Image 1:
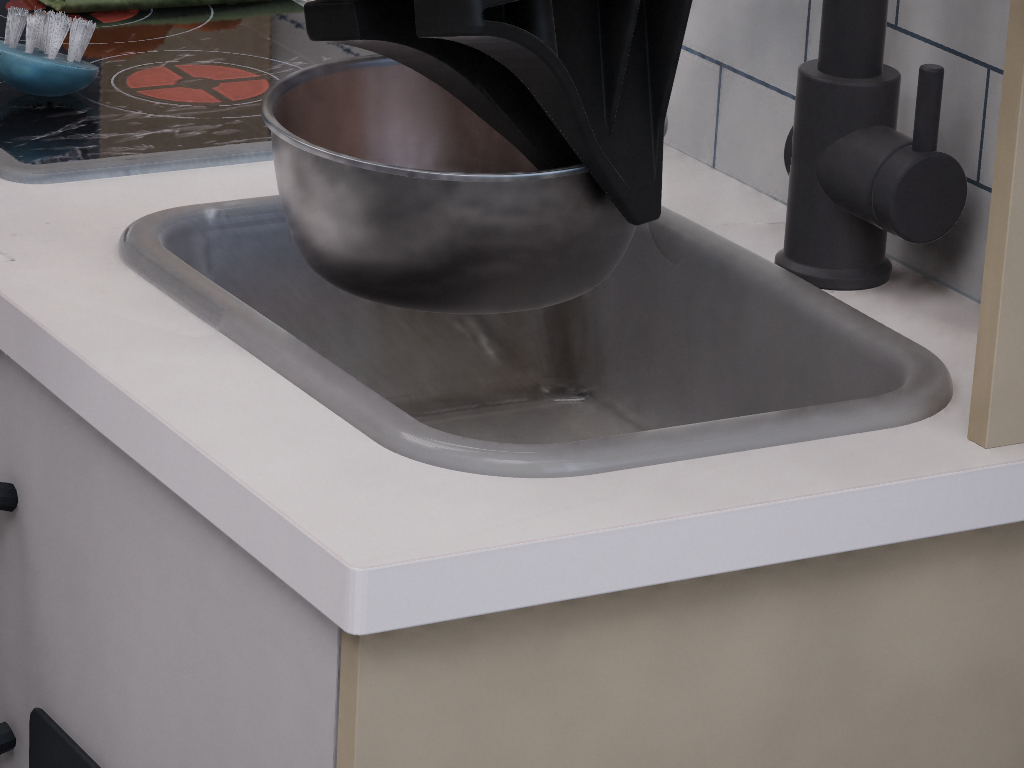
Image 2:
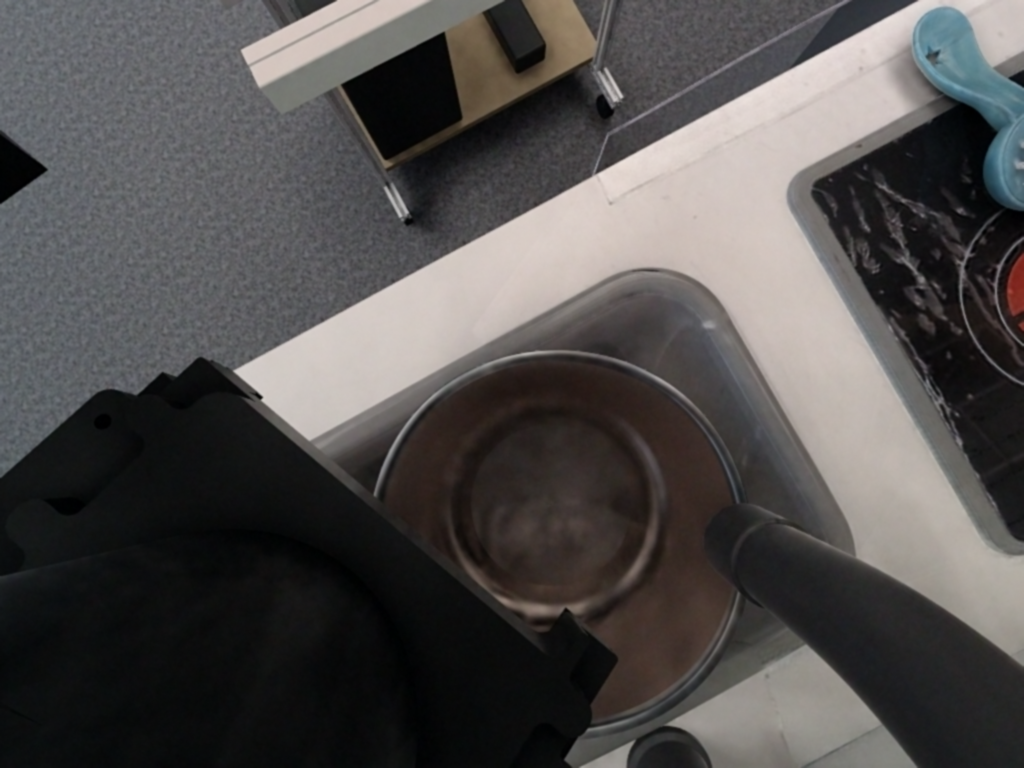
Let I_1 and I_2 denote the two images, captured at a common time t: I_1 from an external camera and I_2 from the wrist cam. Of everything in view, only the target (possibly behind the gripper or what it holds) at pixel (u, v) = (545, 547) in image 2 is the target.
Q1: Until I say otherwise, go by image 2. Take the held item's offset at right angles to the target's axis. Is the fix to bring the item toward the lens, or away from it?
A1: Away from the lens, 19.9 mm.

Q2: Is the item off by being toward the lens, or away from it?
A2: Toward the lens, 19.9 mm.

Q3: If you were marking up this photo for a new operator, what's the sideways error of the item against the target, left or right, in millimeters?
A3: Right, 5.4 mm

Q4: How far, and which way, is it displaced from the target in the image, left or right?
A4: 5.4 mm right
